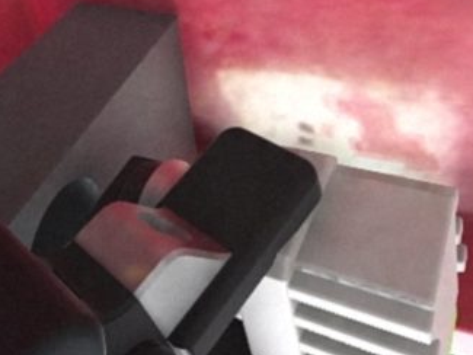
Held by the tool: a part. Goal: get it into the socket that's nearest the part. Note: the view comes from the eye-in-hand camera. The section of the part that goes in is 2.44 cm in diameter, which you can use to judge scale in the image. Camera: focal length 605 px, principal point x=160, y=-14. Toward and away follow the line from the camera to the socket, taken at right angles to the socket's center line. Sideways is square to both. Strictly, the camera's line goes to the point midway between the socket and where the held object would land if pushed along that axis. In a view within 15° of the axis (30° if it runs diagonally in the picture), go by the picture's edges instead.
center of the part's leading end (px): x=114, y=200
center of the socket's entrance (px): x=68, y=240
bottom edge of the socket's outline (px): x=45, y=306
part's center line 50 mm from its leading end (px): x=325, y=262

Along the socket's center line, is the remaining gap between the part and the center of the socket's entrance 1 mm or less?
no
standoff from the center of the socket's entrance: 7.3 mm
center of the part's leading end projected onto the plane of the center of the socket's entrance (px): x=88, y=192
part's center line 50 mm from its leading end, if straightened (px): x=331, y=268

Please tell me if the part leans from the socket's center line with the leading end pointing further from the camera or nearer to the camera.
further

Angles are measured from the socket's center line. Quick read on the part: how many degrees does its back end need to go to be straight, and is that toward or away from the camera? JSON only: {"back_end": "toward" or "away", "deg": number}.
{"back_end": "away", "deg": 7}

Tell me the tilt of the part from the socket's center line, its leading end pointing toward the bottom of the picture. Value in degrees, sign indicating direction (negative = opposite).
1

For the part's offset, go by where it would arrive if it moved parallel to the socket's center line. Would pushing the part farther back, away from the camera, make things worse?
Yes

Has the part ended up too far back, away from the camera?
Yes
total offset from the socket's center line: 11.3 mm
